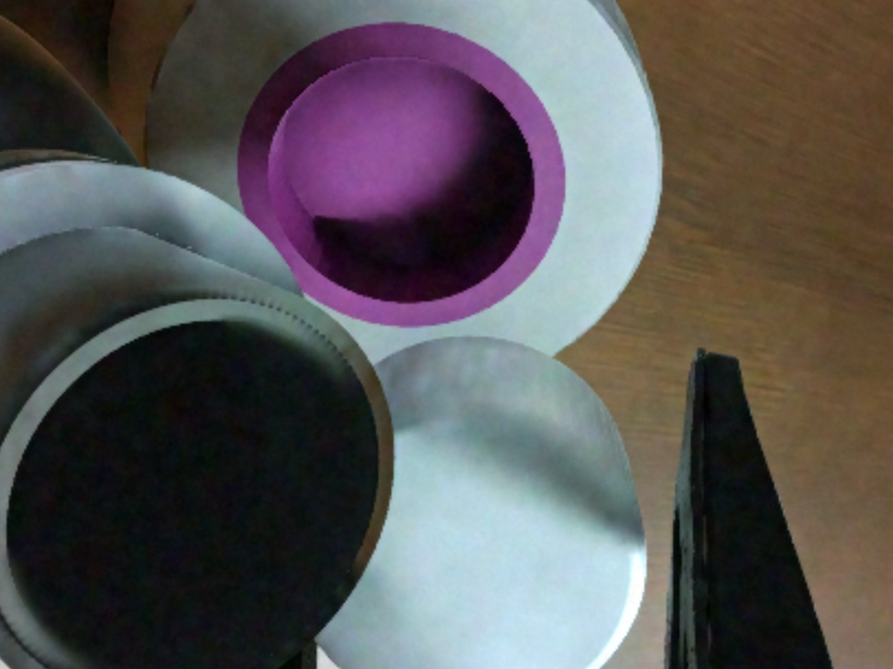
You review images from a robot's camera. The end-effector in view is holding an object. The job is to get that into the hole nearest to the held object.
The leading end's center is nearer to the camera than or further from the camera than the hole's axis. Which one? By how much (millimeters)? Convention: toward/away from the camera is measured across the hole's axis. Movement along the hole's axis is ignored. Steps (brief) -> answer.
Leading end at (470, 483), hole at (400, 188)
Gap along the axis ≈ 35.1 mm
Pushed straight in, it lands at (480, 294)
Its miss has a component of 94.9 px further from the camera
Scale that way ≈ 7.41 px/mm
Offset = 94.9 / 7.41 = 12.8 mm
So: 12.8 mm further
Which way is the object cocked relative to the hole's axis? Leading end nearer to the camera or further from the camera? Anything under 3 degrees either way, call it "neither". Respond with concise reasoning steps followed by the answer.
If it were straight, the object would be seen about 41° from end-on
It's seen about 27° from end-on
Its rear end leans 41 - 27 = 14° nearer to the camera, so its leading end points further from the camera
So: further
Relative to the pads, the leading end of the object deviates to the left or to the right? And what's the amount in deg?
0 degrees
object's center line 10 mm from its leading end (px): (467, 536)
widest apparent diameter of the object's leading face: 315 px
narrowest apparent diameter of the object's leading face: 280 px
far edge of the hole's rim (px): (389, 301)
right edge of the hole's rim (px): (532, 205)
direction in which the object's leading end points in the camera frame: [0.04, -0.35, 0.93]
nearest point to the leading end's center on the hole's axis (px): (364, 359)
